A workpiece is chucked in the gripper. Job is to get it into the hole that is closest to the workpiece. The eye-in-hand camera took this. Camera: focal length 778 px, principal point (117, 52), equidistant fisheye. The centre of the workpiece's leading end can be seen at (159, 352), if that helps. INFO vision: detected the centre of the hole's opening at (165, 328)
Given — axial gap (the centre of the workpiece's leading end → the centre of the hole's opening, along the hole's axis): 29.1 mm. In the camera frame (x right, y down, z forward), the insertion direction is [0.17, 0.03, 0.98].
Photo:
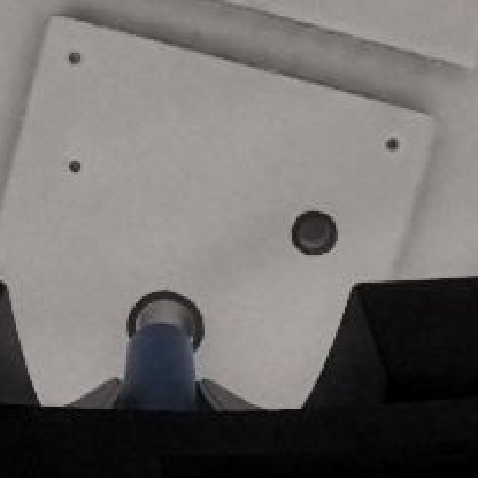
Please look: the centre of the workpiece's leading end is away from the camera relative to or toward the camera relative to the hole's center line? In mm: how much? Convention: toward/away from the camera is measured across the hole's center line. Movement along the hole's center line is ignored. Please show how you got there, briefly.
Leading end at (159, 352), hole at (165, 328)
Gap along the axis ≈ 29.1 mm
Pushed straight in, it lands at (172, 316)
Its miss has a component of 12.9 px toward the camera
Scale that way ≈ 3.32 px/mm
Offset = 12.9 / 3.32 = 3.9 mm
Answer: 3.9 mm toward

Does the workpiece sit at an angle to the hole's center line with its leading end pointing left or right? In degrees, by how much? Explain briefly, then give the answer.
Leading end at (159, 352)
30 mm back along its center line: (159, 403)
If it were straight, that would be at (142, 400)
The difference has a component of 17.5 px right
At about 4.79 px/mm, that's 17.5 / 4.79 = 3.7 mm
Its back end leans asin(3.7 / 30) = 7° that way, so its leading end points left
Answer: 7° left

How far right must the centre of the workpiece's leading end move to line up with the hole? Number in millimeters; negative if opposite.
-0.7
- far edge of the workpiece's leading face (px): (149, 380)
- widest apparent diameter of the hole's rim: 61 px
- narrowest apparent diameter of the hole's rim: 56 px
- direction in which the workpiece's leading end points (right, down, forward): [0.05, 0.01, 1.00]
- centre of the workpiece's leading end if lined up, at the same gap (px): (152, 364)
